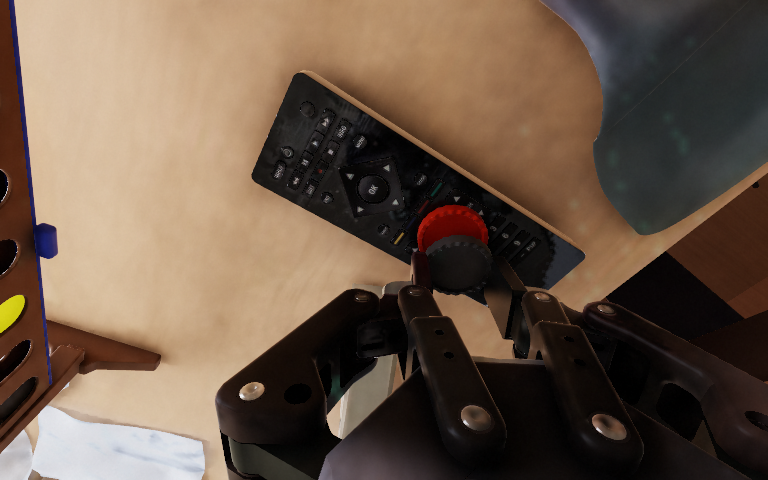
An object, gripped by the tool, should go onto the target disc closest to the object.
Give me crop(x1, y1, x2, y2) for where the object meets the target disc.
crop(390, 170, 540, 320)
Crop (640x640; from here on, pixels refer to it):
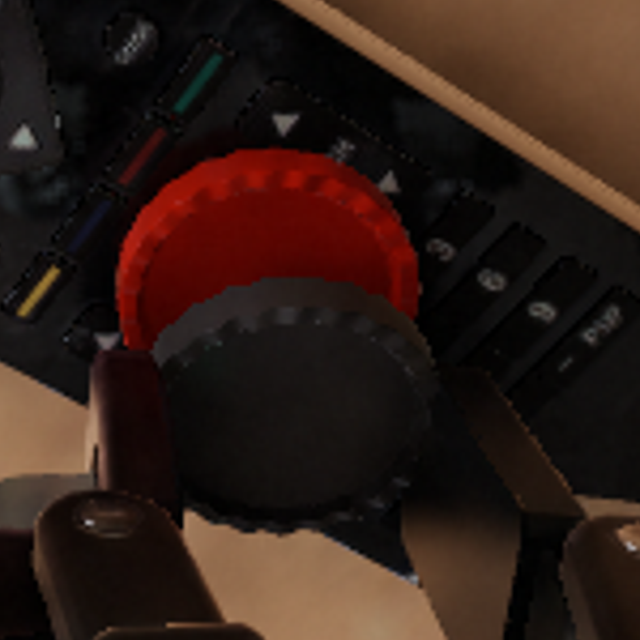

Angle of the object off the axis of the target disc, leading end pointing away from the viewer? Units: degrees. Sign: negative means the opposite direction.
-5

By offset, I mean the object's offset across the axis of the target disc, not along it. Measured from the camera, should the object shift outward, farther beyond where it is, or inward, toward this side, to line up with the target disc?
Inward

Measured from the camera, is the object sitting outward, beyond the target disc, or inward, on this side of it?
Outward
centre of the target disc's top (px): (268, 305)
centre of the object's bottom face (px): (282, 392)
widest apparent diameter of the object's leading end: 301 px
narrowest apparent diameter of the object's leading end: 224 px
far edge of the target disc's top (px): (294, 422)
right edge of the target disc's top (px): (420, 272)
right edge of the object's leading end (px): (433, 364)
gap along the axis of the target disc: 4 mm
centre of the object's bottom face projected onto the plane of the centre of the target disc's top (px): (278, 372)
